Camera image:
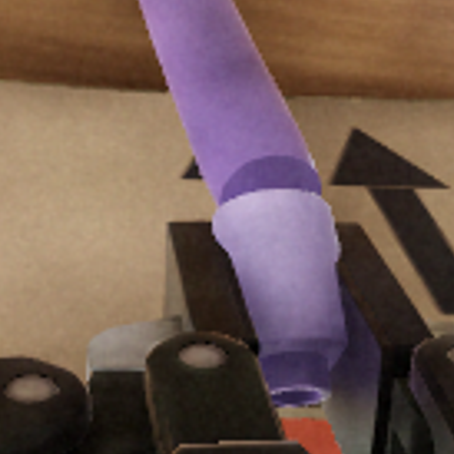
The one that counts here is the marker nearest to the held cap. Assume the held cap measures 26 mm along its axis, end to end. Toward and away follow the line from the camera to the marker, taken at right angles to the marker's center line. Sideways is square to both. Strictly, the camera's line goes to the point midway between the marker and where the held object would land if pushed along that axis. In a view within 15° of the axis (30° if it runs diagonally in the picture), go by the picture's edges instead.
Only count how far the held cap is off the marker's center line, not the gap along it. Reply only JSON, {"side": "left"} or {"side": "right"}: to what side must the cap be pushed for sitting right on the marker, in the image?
{"side": "right"}
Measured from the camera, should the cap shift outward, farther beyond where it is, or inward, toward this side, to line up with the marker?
Outward
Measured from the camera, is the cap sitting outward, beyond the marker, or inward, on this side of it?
Inward
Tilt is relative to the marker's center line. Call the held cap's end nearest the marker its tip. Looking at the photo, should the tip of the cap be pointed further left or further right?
It should be pointed further left.
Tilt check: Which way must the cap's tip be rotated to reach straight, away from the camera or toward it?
The tip must be rotated 25° away from the camera.
